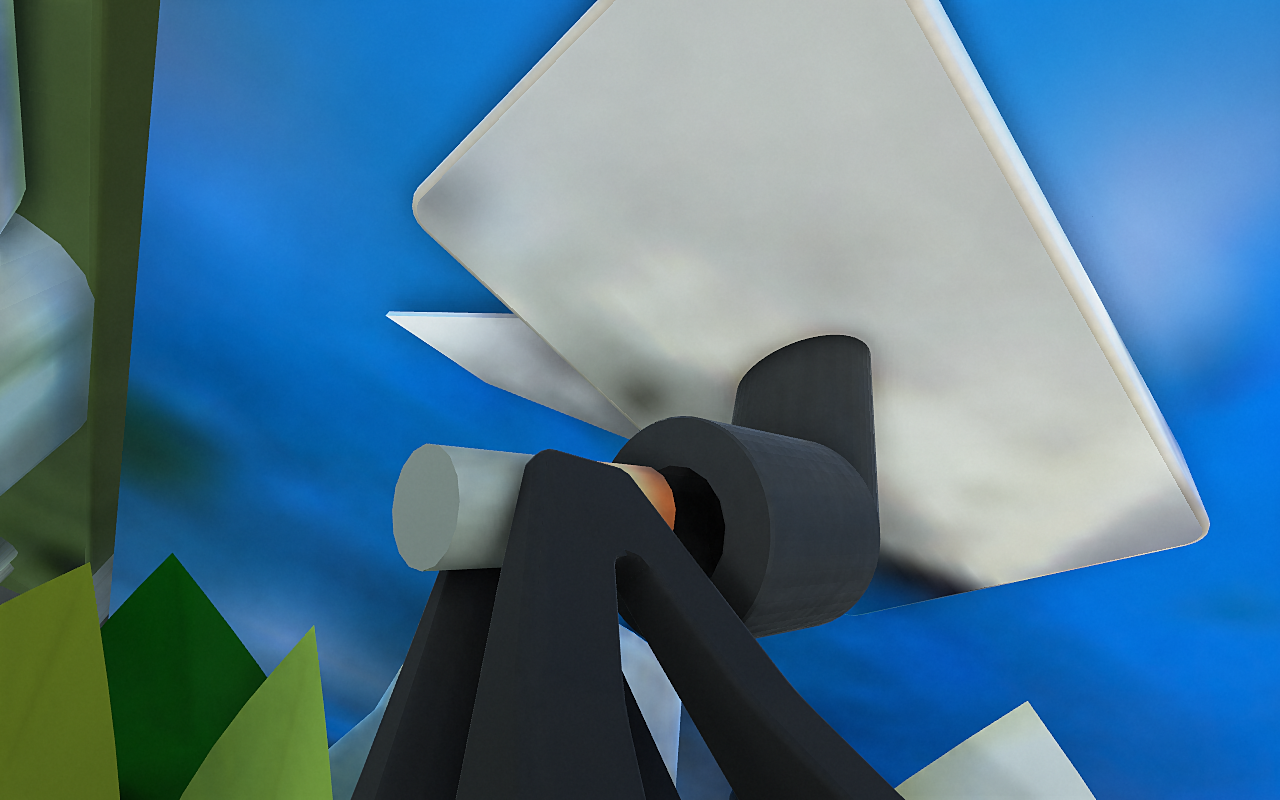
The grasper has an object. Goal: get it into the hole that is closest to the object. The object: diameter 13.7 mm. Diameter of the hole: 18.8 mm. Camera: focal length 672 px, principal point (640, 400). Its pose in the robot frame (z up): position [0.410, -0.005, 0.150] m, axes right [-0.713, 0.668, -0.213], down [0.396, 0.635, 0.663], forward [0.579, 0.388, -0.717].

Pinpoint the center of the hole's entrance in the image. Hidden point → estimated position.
(672, 529)
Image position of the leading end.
(639, 512)
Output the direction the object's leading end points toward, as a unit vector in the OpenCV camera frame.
[0.67, 0.14, 0.73]
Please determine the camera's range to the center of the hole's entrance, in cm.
10.2 cm
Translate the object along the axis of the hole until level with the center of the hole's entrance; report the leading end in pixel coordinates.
(654, 512)
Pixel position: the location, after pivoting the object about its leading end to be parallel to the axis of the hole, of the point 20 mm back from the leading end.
(533, 508)
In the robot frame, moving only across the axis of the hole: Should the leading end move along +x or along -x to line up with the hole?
-x
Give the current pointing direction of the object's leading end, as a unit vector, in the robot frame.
[0.00, 0.82, -0.57]
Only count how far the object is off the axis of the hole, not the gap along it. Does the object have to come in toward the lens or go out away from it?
in
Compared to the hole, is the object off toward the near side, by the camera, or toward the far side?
Toward the far side, 3.5 mm.
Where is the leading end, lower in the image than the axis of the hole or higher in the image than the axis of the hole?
Higher
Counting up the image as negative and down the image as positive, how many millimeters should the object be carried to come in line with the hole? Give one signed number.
+2.4 mm
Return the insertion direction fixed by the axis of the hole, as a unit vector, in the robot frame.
[0.00, 0.82, -0.57]
